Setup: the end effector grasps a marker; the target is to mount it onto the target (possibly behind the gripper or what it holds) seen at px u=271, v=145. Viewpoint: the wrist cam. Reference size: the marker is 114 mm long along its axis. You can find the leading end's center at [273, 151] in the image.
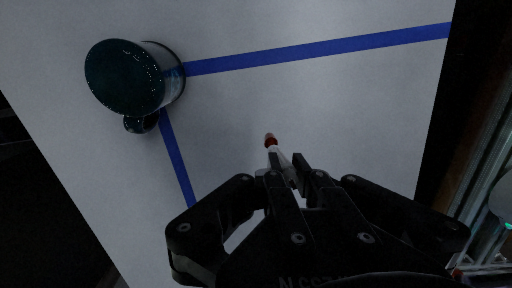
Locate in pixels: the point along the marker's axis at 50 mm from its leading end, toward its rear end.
[280, 162]

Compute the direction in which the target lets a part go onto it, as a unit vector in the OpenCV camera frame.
[-0.04, -0.40, 0.92]

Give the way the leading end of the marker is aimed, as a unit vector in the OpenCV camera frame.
[-0.04, -0.18, 0.98]

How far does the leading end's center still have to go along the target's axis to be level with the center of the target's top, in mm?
Hard to tell at this size: roughly 10 to 38 mm. A closer look would help.

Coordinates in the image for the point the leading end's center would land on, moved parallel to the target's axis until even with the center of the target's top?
[271, 144]

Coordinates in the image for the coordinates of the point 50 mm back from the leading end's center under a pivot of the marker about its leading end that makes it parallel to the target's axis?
[279, 173]

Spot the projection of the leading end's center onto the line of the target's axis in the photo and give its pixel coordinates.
[273, 151]

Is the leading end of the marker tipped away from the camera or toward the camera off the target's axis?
Away

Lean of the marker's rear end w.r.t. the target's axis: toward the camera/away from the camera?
Toward

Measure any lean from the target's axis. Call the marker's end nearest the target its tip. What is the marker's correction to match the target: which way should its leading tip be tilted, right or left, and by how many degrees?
Right, 3 degrees

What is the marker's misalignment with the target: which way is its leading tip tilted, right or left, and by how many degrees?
Left, 3 degrees
